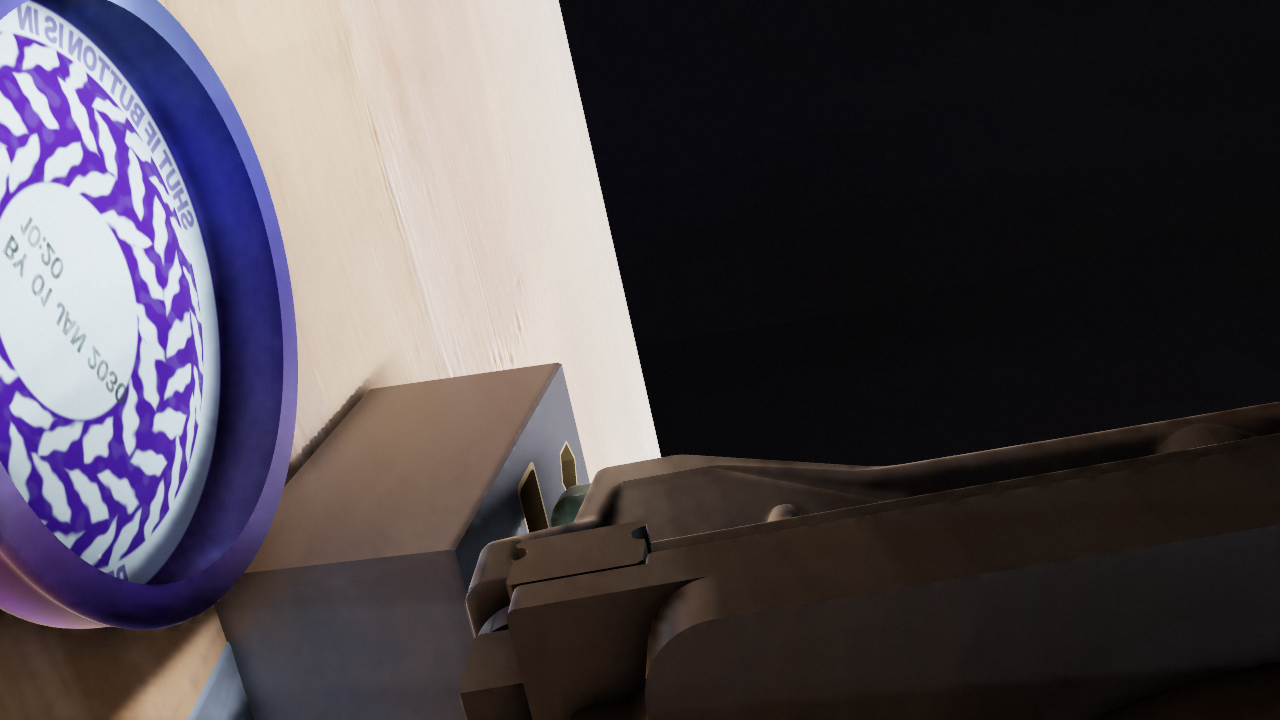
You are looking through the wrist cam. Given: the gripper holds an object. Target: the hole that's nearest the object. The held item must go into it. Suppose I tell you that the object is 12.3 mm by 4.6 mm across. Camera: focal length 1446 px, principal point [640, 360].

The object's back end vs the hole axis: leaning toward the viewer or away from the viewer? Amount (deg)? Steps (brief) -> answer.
Leading end at [557, 535]
10 mm back along its center line: [629, 526]
If it were straight, that would be at [629, 527]
The difference has a component of 0.0 px toward the viewer
At about 1.79 px/mm, that's 0.0 / 1.79 = 0.0 mm
Its back end leans asin(0.0 / 10) = 0° that way
=> 0°
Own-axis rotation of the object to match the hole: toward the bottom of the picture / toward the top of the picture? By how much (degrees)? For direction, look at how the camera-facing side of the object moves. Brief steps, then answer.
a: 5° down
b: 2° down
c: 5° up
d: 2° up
Across its leading end, its midline runs from [548, 499] to [565, 570]
Matched to the hole, that would run from [548, 500] to [565, 569]
So it's rolled about 2° toward the top of the picture
=> b
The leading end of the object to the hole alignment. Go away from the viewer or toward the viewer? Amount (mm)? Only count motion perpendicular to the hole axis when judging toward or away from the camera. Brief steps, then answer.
Leading end at [557, 535], hole at [539, 533]
Gap along the axis ≈ 1.5 mm
Pushed straight in, it lands at [546, 536]
Its miss has a component of 6.1 px away from the viewer
Scale that way ≈ 2.22 px/mm
Offset = 6.1 / 2.22 = 2.7 mm
=> toward, 2.7 mm
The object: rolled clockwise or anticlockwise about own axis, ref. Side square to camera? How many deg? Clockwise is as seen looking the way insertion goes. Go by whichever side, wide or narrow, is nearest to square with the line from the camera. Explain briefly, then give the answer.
Across its leading end, its midline runs from [548, 499] to [565, 570]
Square to the camera, that would run from [552, 496] to [561, 574]
So it's rolled about 24° anticlockwise
=> anticlockwise, 24°
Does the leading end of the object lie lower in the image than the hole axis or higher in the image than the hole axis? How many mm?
lower, 0.6 mm
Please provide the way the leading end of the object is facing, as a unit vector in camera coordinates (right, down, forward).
[-0.97, 0.15, 0.21]
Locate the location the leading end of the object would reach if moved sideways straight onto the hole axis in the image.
[550, 531]
